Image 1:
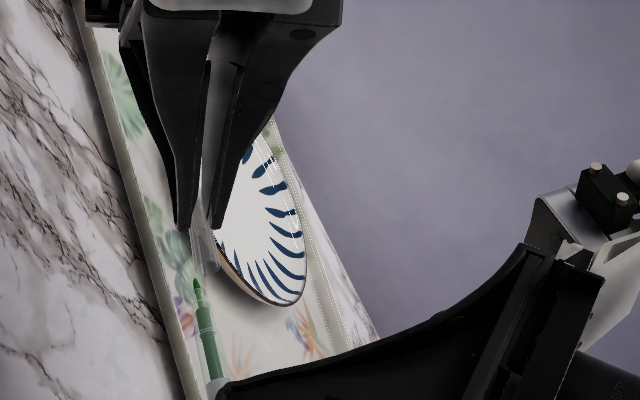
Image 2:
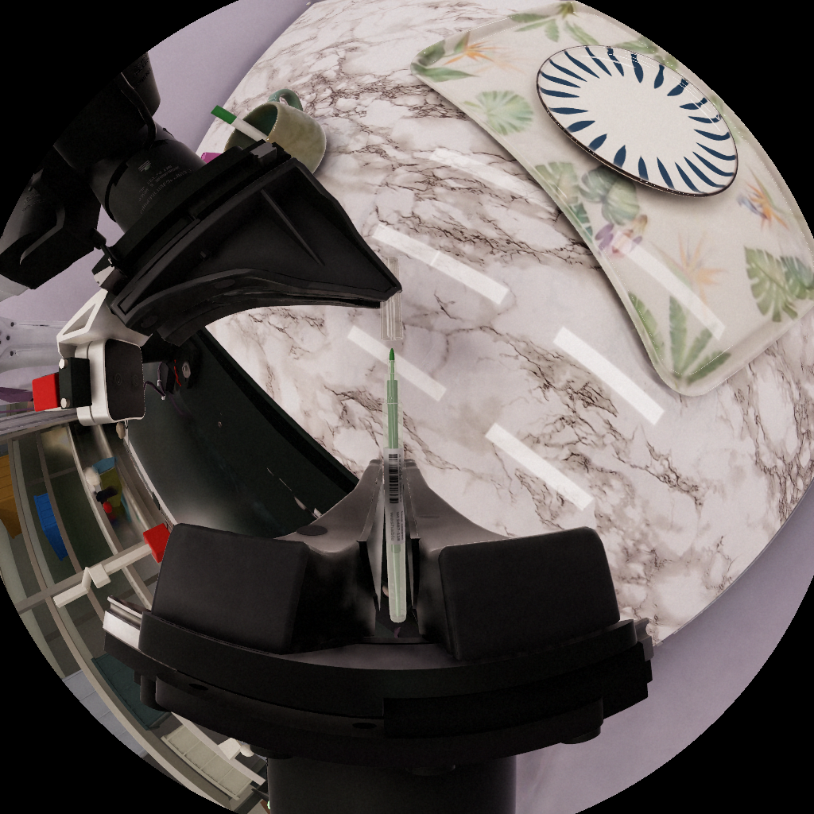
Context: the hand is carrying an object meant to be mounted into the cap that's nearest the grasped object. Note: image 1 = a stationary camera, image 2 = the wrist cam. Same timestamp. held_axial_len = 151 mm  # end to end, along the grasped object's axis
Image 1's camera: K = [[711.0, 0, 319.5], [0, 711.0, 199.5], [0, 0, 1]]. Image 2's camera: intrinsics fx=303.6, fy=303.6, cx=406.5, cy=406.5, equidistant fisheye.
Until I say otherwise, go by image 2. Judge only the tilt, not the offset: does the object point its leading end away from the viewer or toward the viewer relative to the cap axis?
Away
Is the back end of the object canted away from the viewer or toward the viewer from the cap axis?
Toward
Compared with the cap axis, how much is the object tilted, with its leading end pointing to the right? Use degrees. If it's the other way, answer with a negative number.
1
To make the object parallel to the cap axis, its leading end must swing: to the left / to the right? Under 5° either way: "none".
none
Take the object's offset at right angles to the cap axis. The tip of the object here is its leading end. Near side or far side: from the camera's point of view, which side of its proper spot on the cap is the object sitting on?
Far side
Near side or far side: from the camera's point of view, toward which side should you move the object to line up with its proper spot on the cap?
Near side
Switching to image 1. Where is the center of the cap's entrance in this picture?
x=207, y=267
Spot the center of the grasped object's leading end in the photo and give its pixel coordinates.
x=194, y=278
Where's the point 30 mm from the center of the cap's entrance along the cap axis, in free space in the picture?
x=218, y=332
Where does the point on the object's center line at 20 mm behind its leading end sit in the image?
x=203, y=319
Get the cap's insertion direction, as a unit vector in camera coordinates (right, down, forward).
[-0.24, -0.75, 0.62]
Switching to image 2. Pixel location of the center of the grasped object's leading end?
x=391, y=348
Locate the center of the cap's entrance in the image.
x=391, y=338
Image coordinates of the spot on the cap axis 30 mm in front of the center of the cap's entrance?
x=394, y=402
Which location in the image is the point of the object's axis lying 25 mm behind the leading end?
x=392, y=399
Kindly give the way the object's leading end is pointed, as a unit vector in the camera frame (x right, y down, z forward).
[-0.02, -1.00, 0.00]
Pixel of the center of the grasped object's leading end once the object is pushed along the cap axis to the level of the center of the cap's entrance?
x=391, y=340
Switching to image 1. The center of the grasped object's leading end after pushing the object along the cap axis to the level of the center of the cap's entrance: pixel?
x=193, y=270
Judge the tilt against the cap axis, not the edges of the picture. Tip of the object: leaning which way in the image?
Left
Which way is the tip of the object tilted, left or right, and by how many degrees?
Left, 3 degrees
